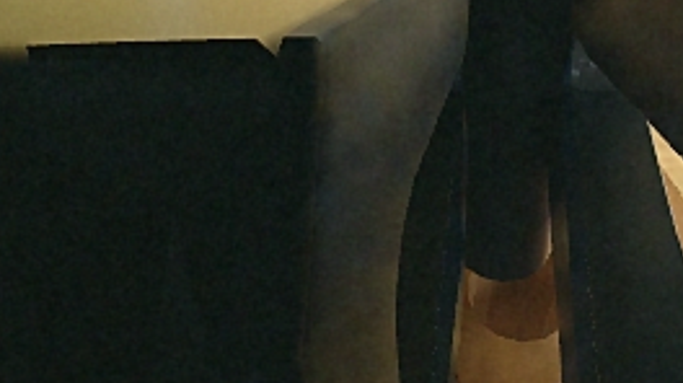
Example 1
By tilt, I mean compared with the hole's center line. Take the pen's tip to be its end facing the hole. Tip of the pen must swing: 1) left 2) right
1

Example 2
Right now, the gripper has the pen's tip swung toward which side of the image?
Right

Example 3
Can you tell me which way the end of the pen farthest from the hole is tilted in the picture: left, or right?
Left

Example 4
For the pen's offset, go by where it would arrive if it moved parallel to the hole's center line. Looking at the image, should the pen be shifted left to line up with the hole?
No

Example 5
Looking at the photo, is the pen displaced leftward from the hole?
Yes

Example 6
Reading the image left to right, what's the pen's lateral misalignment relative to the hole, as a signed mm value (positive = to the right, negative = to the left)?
-3.1 mm

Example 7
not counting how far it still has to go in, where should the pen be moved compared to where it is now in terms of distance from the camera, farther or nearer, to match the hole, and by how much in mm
nearer, 1.3 mm

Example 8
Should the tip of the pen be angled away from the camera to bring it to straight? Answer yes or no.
yes

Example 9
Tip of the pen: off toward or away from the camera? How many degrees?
Toward, 12.2°

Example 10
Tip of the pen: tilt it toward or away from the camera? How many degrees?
Away, 12.2°
